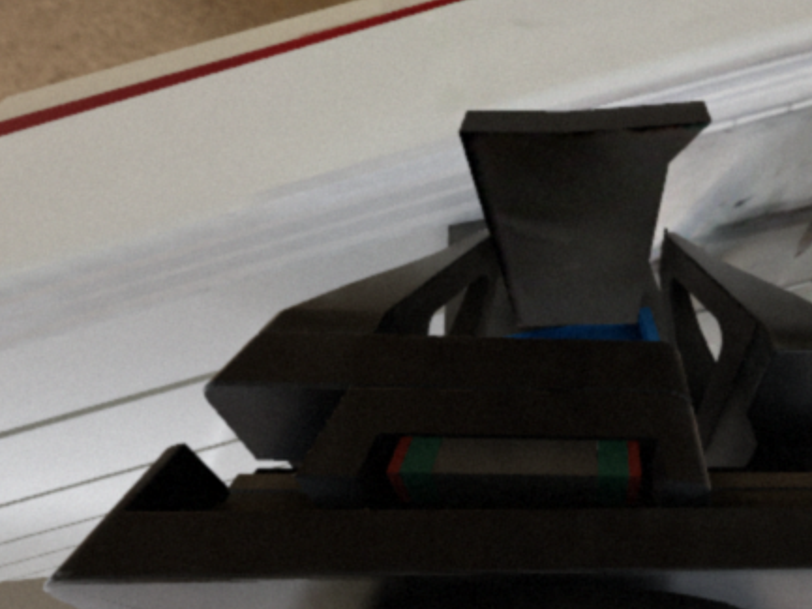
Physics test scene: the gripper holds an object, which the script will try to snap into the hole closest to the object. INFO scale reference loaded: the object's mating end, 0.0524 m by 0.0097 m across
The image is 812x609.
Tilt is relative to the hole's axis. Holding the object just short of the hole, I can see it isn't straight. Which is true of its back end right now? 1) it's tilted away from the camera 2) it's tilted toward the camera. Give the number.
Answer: 1

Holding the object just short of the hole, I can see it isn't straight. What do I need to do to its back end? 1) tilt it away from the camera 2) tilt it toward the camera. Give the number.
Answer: 2

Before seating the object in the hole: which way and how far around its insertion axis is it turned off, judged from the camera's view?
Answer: clockwise 11°

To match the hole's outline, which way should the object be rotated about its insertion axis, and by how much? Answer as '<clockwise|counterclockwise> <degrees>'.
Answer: counterclockwise 11

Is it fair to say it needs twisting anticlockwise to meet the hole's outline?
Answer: Yes

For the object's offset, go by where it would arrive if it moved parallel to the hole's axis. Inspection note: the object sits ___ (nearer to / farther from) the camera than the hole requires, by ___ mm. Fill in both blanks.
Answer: Farther from, 11 mm

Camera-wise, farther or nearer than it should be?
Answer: Farther

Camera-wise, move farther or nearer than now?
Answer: Nearer
